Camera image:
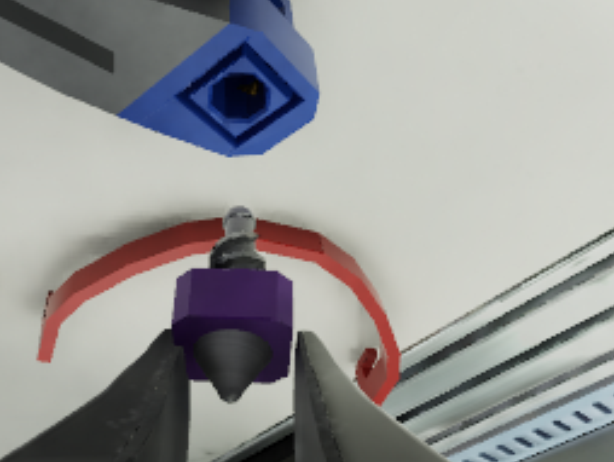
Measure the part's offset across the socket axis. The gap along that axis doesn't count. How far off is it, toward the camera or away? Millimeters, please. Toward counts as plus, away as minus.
-9.2 mm
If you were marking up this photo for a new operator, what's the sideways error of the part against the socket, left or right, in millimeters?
Left, 1.1 mm
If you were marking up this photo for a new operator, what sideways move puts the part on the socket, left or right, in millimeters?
Right, 1.1 mm
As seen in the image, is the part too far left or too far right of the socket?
Too far left
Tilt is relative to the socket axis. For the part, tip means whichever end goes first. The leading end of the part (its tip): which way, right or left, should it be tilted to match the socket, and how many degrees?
Left, 4°
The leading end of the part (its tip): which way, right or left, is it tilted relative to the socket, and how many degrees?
Right, 4°
